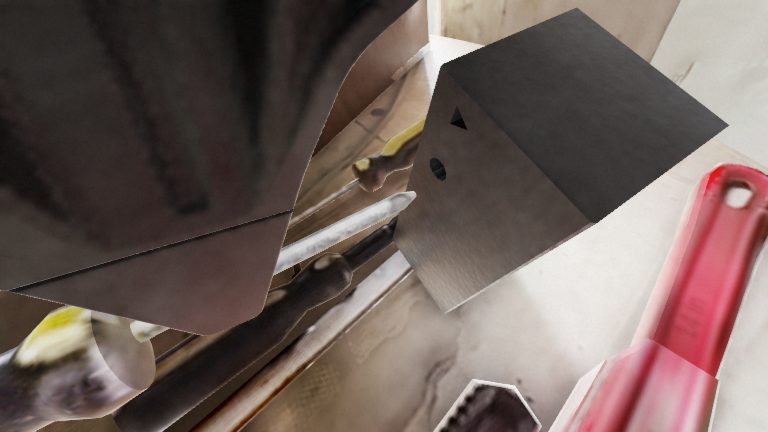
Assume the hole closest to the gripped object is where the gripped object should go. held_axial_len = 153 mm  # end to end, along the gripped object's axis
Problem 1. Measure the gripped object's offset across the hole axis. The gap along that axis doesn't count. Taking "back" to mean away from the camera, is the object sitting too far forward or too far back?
too far back
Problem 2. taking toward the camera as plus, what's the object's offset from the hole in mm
-4 mm
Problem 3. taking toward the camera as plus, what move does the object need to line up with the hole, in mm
+4 mm
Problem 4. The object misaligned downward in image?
Yes
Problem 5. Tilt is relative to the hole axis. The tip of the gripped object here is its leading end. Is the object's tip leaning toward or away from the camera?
It's leaning away from the camera.
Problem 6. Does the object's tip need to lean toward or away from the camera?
It needs to lean toward the camera.
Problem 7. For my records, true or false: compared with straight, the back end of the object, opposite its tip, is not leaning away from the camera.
True
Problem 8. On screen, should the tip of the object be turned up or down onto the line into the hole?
up
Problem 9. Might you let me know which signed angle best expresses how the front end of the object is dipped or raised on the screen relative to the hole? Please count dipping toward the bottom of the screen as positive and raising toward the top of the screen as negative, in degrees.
+3°
